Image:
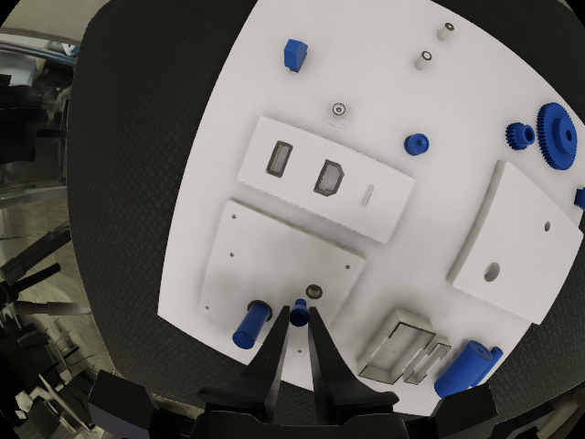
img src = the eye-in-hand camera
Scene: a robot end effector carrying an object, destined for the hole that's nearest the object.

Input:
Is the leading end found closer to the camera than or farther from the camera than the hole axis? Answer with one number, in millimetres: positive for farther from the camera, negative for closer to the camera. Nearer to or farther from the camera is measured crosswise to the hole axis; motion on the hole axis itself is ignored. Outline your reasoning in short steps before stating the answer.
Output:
Leading end at [300, 303], hole at [314, 292]
Gap along the axis ≈ 8.9 mm
Pushed straight in, it lands at [302, 297]
Its miss has a component of 8.0 px farther from the camera
Scale that way ≈ 1.14 px/mm
Offset = 8.0 / 1.14 = 7.0 mm
Answer: 7.0
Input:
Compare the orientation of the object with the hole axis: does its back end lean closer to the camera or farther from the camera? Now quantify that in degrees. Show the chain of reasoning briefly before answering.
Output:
Leading end at [300, 303]
20 mm back along its center line: [299, 313]
If it were straight, that would be at [296, 318]
The difference has a component of 5.5 px closer to the camera
At about 1.23 px/mm, that's 5.5 / 1.23 = 4.5 mm
Its back end leans asin(4.5 / 20) = 13° that way, so its leading end points farther from the camera
Answer: closer, 13 degrees
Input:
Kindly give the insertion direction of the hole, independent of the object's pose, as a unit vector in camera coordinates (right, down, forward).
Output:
[0.17, -0.19, 0.97]
